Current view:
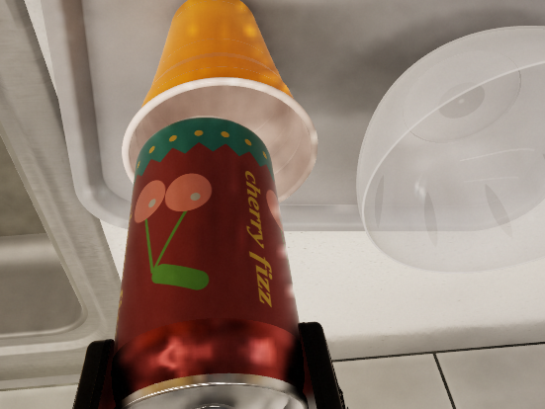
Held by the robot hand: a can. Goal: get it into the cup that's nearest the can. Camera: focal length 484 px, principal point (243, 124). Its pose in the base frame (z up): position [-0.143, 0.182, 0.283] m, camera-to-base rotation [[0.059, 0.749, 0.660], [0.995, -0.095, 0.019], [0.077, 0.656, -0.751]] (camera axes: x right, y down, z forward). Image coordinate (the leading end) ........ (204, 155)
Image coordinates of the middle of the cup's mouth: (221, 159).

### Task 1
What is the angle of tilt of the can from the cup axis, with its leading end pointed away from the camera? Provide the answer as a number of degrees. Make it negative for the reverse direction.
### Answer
0
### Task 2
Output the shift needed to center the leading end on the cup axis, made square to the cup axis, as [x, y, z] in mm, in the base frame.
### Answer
[13.3, 6.8, 0.0]
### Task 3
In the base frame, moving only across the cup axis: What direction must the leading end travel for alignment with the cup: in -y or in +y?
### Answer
+y
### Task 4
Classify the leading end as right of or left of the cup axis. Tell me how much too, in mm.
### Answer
left, 7.7 mm
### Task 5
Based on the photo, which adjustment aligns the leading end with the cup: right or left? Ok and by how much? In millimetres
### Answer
right, 7.7 mm
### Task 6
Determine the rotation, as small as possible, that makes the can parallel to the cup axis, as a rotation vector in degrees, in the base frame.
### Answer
[0, 0, 0]
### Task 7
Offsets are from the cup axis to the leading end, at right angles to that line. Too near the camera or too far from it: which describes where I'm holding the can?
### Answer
Too near the camera.
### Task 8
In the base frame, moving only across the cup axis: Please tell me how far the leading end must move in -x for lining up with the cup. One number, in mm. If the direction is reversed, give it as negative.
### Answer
-13.3
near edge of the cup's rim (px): (219, 85)
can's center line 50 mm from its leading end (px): (206, 253)
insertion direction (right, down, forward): [-0.08, -0.66, 0.75]
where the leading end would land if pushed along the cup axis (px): (203, 140)
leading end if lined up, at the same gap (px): (222, 174)
